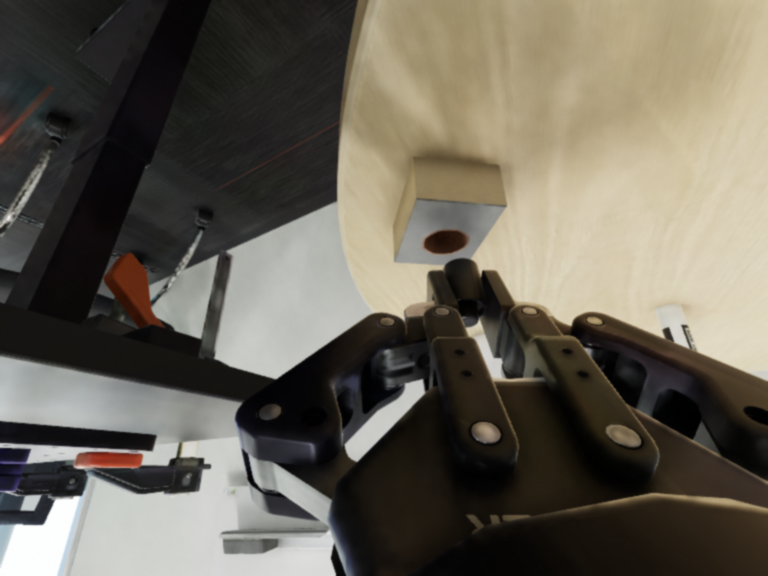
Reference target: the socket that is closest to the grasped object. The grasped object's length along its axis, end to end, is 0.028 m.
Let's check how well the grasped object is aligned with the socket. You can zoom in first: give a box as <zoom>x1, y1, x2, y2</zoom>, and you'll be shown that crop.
<zoom>380, 190, 540, 350</zoom>
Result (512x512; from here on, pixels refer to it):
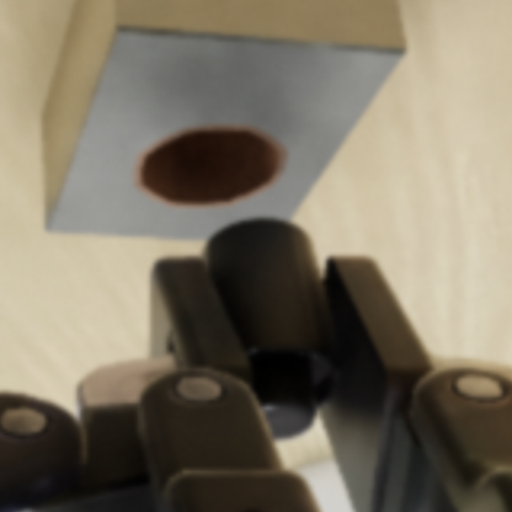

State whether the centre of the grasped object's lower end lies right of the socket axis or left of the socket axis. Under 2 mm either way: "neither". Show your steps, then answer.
Leading end at [256, 253], socket at [209, 168]
Gap along the axis ≈ 15.2 mm
Pushed straight in, it lands at [245, 162]
Its miss has a component of 36.7 px right
Scale that way ≈ 6.91 px/mm
Offset = 36.7 / 6.91 = 5.3 mm
Final answer: right

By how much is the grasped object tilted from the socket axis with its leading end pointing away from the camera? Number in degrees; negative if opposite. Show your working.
Leading end at [256, 253]
20 mm back along its center line: [271, 370]
If it were straight, that would be at [272, 383]
The difference has a component of 10.9 px toward the camera
At about 2.87 px/mm, that's 10.9 / 2.87 = 3.8 mm
Its tail end leans asin(3.8 / 20) = 11° that way, so its leading end points away from the camera
Final answer: 11

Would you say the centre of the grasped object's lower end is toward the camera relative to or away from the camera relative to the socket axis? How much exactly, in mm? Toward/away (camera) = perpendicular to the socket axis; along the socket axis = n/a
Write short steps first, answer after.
Leading end at [256, 253], socket at [209, 168]
Gap along the axis ≈ 15.2 mm
Pushed straight in, it lands at [245, 162]
Its miss has a component of 1.4 px toward the camera
Scale that way ≈ 3.63 px/mm
Offset = 1.4 / 3.63 = 0.4 mm
Final answer: toward, 0.4 mm
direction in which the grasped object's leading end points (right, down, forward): [0.02, -0.80, 0.60]
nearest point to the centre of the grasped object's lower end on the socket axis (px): [218, 259]
